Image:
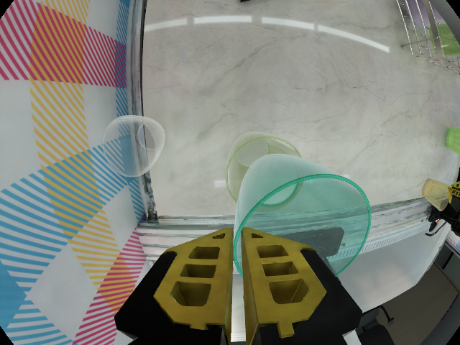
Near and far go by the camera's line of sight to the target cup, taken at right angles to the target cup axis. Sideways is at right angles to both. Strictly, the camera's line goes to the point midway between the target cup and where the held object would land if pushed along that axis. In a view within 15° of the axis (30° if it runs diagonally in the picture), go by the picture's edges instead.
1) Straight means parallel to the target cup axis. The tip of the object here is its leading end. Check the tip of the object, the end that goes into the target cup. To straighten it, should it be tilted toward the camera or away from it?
Toward the camera

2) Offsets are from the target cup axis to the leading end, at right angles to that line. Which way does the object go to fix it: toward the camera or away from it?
Toward the camera, 3.8 mm.

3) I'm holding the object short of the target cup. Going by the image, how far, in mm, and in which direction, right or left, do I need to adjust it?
3.2 mm, left

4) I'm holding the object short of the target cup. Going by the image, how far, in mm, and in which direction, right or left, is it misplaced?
3.2 mm, right

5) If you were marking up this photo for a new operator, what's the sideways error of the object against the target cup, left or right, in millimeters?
Right, 3.2 mm
